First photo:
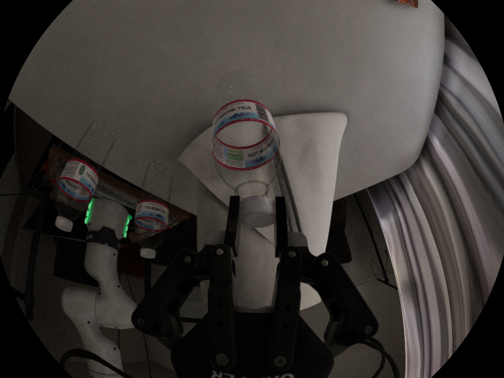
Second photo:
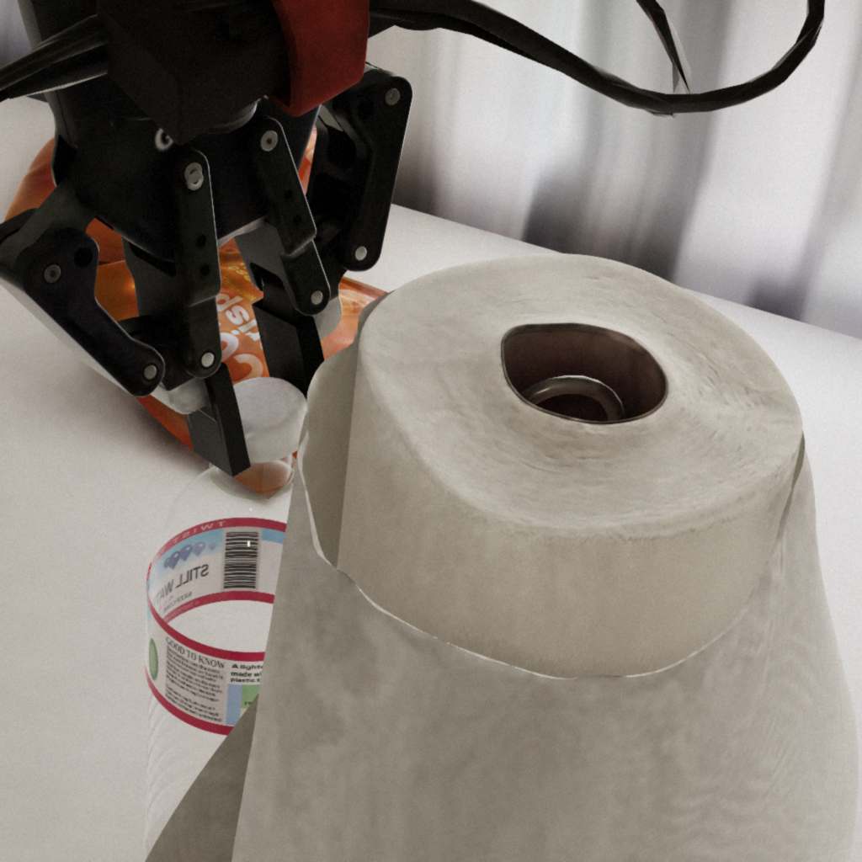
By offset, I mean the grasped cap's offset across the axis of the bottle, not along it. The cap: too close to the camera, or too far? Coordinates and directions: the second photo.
Too far
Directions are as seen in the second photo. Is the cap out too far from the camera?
Yes
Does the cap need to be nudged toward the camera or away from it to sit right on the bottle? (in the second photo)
Toward it
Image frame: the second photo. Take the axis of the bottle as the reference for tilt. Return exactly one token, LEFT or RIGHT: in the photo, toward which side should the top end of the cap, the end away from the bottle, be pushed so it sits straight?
RIGHT
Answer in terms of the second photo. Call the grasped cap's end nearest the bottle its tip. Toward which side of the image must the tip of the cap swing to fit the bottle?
Left
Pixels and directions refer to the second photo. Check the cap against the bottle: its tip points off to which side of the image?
Right
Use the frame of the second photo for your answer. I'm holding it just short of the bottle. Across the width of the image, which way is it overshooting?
To the right.
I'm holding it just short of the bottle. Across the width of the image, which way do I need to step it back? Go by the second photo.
To the left.
